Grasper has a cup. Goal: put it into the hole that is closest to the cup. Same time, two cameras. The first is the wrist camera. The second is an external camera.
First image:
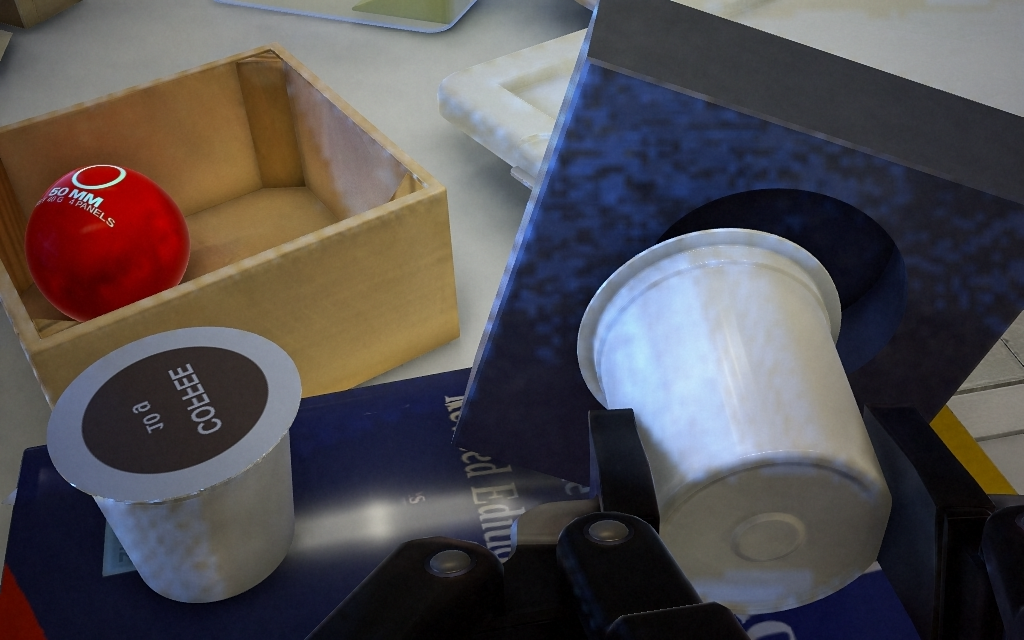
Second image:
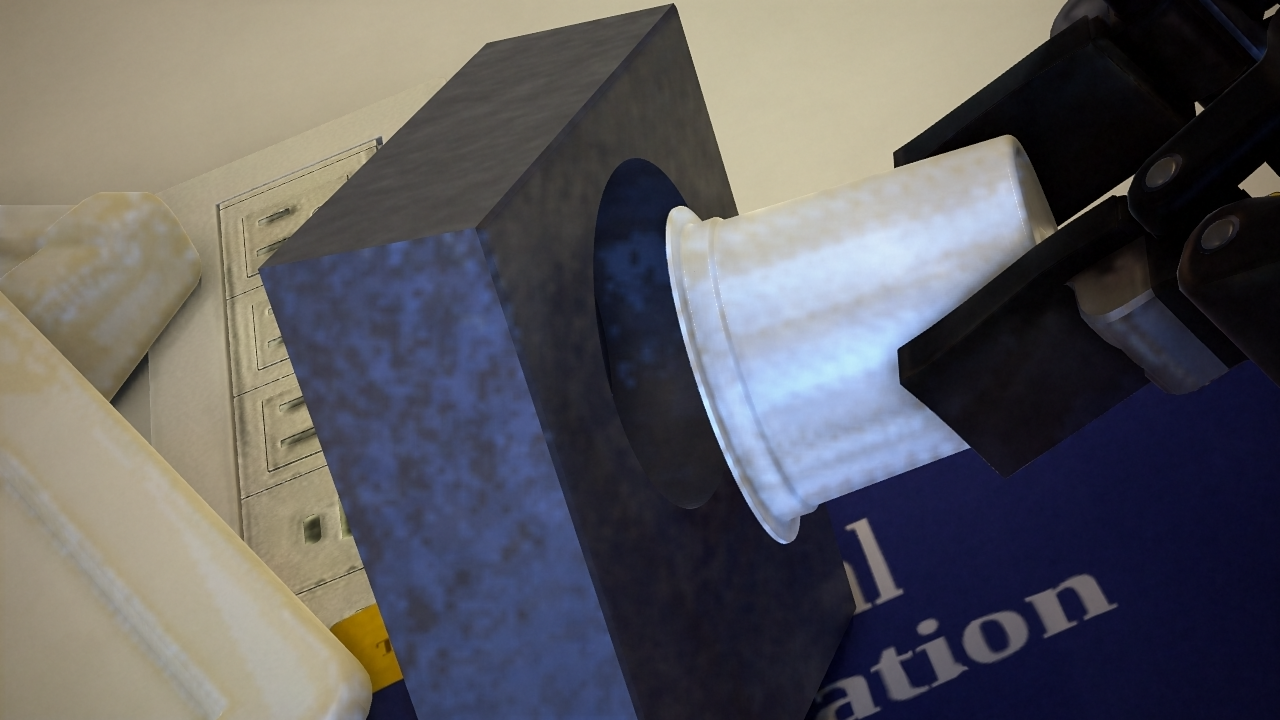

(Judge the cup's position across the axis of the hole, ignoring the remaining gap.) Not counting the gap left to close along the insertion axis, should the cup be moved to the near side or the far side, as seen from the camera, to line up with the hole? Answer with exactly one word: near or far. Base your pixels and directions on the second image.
far

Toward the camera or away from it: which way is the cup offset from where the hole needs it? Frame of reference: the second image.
Toward

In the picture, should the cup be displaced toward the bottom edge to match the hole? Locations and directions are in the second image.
No

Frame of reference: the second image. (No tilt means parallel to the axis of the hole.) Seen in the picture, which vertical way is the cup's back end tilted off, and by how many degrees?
Up, 8°

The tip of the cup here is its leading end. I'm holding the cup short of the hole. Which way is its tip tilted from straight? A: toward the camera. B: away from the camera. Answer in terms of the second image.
A

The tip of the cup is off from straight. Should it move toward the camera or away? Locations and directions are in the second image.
away
